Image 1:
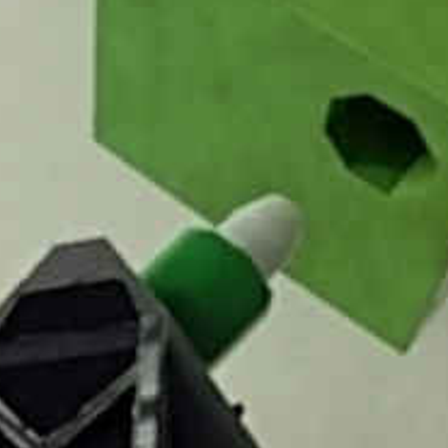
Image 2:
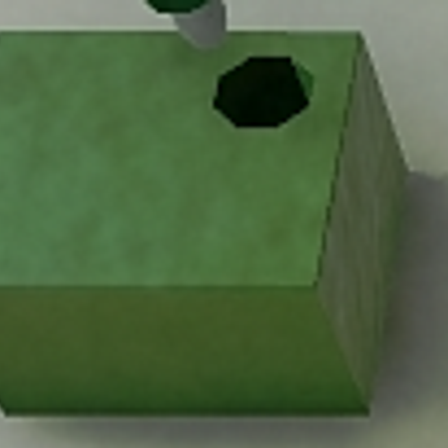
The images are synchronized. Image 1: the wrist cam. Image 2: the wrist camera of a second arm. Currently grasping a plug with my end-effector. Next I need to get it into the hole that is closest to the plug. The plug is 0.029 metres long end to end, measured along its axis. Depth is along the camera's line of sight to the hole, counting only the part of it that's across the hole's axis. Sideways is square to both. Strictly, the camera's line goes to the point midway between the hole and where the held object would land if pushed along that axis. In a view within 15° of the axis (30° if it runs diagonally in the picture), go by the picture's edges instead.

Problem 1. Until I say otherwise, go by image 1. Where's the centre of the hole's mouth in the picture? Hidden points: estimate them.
[378, 146]
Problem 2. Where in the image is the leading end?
[287, 211]
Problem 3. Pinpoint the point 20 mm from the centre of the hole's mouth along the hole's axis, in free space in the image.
[262, 276]
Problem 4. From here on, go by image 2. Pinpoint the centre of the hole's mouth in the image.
[263, 91]
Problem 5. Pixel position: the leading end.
[210, 37]
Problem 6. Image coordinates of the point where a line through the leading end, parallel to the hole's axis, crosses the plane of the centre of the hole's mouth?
[238, 103]
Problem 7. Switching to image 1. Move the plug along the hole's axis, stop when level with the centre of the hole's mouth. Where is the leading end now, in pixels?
[350, 142]
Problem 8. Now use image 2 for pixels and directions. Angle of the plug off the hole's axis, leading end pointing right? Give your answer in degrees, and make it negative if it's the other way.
3
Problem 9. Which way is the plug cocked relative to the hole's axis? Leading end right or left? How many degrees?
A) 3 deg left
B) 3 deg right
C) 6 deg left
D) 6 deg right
B
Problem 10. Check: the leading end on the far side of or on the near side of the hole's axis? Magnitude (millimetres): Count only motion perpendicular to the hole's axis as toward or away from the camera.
near side, 1 mm
